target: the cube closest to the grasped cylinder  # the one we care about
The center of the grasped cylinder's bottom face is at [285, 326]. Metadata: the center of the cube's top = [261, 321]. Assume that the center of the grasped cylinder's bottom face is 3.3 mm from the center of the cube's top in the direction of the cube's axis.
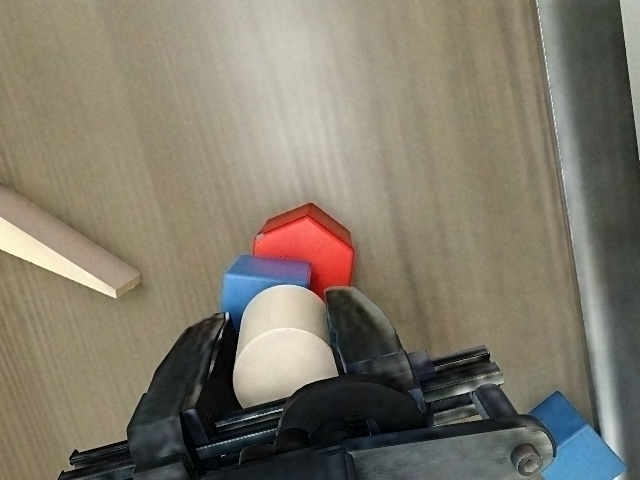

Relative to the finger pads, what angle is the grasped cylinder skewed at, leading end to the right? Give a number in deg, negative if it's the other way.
0
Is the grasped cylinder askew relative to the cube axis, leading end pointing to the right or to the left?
Left
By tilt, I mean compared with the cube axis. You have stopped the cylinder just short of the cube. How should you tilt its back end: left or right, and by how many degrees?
Left, 7°
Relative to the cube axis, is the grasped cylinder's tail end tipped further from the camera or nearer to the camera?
Further
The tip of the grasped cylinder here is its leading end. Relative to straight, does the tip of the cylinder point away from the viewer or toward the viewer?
toward
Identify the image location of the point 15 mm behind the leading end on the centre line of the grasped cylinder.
[285, 351]
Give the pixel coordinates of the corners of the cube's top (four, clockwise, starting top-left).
[222, 271], [309, 282], [298, 370], [214, 360]
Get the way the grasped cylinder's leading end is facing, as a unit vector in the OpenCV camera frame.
[-0.06, -0.31, 0.95]
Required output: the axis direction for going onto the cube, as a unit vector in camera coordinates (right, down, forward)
[0.02, -0.19, 0.98]
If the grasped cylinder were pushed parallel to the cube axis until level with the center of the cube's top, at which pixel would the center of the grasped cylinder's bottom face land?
[286, 323]
